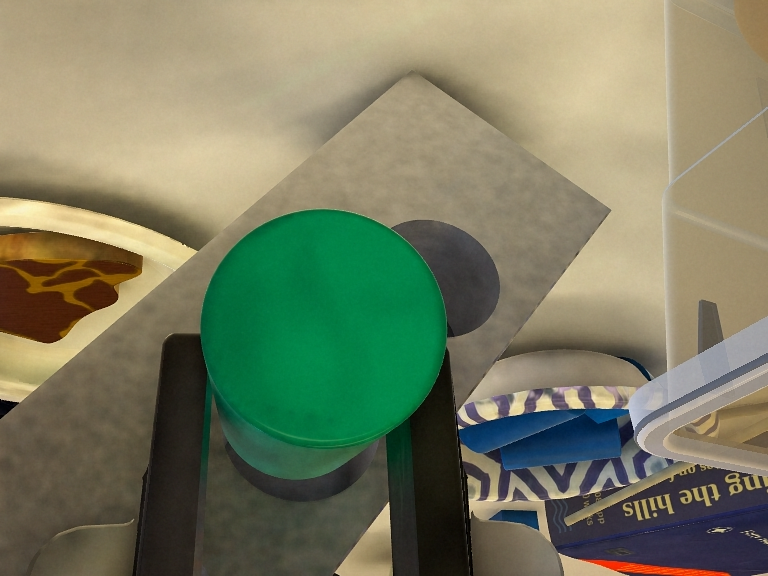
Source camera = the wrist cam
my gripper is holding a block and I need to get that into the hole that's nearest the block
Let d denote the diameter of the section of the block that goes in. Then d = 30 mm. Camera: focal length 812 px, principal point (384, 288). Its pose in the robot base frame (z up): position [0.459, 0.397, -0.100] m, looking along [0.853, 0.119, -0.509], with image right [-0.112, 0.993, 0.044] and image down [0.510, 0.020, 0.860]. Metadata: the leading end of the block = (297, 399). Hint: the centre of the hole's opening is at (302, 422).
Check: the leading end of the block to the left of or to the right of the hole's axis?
Left

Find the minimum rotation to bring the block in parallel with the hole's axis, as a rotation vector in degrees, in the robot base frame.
[-1, -14, -4]

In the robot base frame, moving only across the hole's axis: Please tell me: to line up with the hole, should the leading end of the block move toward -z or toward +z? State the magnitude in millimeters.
0.5 mm +z

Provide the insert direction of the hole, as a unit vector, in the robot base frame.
[0.99, -0.10, 0.00]

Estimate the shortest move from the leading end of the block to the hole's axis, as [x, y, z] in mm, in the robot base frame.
[0.2, 2.2, 0.5]

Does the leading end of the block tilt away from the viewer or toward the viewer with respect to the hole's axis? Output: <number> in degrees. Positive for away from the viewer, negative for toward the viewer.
+14.9

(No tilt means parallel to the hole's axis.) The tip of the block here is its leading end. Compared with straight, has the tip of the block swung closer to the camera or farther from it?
farther
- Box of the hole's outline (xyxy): [221, 351, 379, 501]
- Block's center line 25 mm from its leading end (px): (306, 376)
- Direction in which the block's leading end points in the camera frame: [-0.16, 0.28, 0.95]
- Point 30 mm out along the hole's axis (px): (325, 357)
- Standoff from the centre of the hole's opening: 10.3 mm
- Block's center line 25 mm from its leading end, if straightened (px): (316, 339)
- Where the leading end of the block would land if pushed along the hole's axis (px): (291, 419)
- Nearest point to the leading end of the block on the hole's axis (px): (309, 402)
